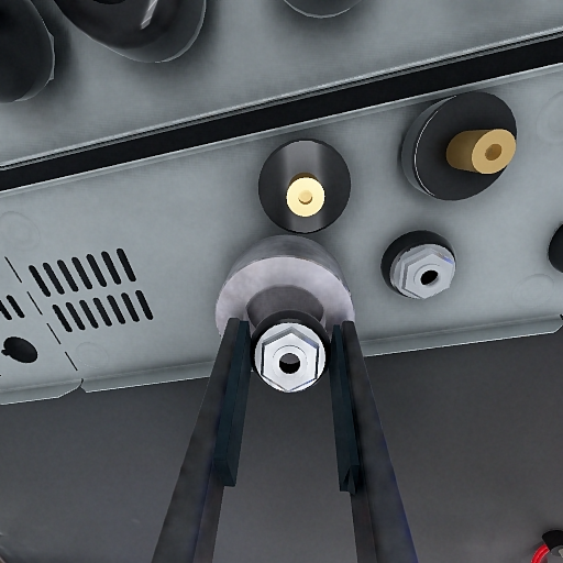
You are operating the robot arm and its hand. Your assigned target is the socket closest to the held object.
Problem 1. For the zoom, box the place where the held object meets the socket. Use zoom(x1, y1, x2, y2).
zoom(210, 200, 390, 380)
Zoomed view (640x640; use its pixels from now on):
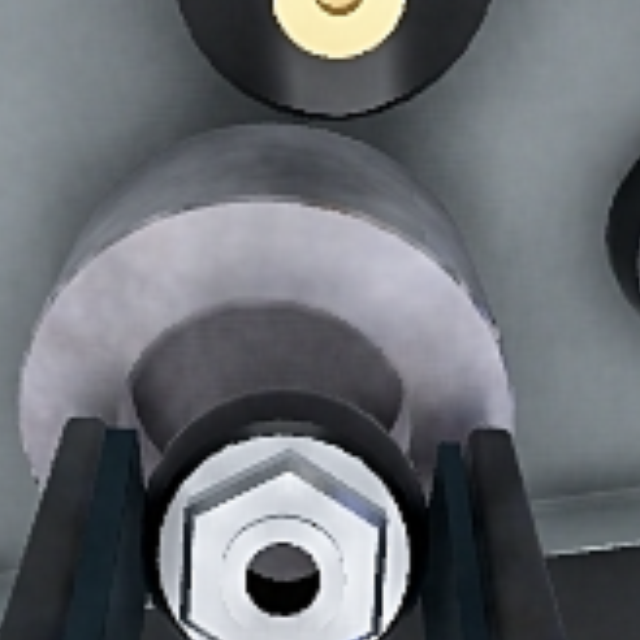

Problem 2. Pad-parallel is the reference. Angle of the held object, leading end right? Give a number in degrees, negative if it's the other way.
0

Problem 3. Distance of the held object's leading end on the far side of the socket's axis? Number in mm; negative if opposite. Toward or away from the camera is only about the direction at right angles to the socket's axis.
6.1

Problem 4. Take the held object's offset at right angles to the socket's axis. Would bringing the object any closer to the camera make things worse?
No

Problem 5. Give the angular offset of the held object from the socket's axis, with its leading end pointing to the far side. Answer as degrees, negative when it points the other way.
20

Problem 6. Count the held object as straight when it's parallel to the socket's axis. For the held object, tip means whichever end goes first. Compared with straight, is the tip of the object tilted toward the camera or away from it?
The tip is tilted 20° away from the camera.
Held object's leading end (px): [283, 527]
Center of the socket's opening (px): [263, 430]
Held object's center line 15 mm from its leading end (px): [282, 579]
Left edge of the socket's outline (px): [117, 423]
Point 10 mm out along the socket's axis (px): [260, 485]
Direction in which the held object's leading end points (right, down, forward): [0.04, -0.09, 1.00]
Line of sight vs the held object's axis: 18°
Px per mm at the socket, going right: 9.1
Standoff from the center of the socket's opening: 8.7 mm
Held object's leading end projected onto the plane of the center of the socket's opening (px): [285, 477]
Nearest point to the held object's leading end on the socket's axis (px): [260, 477]
